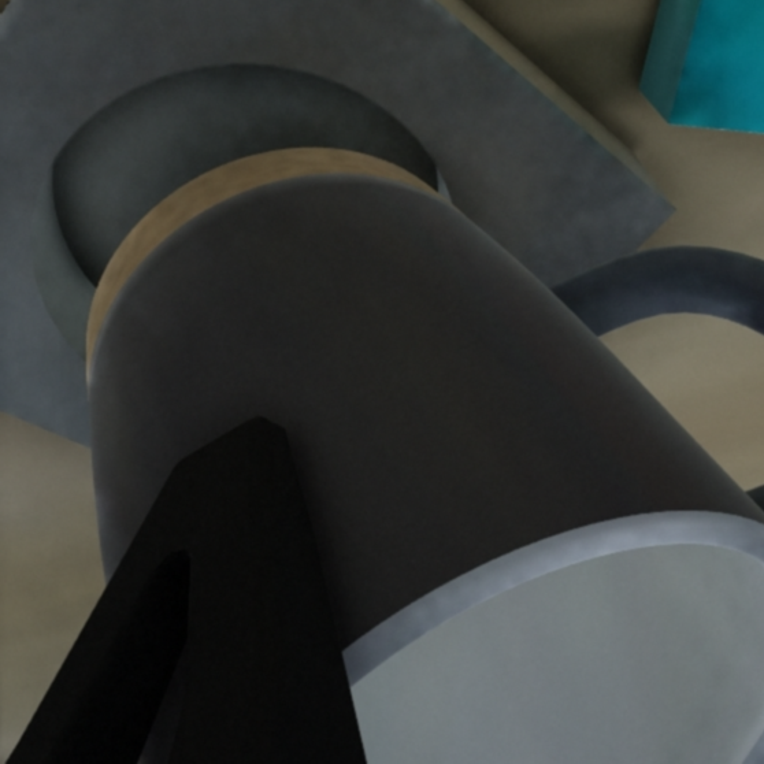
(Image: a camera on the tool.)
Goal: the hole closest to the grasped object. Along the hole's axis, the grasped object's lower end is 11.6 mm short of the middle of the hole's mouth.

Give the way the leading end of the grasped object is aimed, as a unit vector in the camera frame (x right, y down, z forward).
[-0.42, -0.54, 0.73]
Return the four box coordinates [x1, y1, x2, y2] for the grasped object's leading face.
[85, 144, 477, 485]
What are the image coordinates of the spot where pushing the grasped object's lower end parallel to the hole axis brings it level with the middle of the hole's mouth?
[295, 298]
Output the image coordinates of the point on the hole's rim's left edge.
[30, 271]
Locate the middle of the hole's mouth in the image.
[256, 265]
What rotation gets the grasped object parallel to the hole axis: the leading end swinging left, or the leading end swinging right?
Right
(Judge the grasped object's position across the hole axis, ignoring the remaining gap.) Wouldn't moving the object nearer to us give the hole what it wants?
Yes
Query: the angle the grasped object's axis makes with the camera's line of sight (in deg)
34°
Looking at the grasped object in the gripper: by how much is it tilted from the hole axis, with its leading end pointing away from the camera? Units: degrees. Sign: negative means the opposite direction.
3
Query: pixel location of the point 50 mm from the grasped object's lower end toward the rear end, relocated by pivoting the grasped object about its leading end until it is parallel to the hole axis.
[313, 520]
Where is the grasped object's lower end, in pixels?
[297, 331]
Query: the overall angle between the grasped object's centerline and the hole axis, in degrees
12°
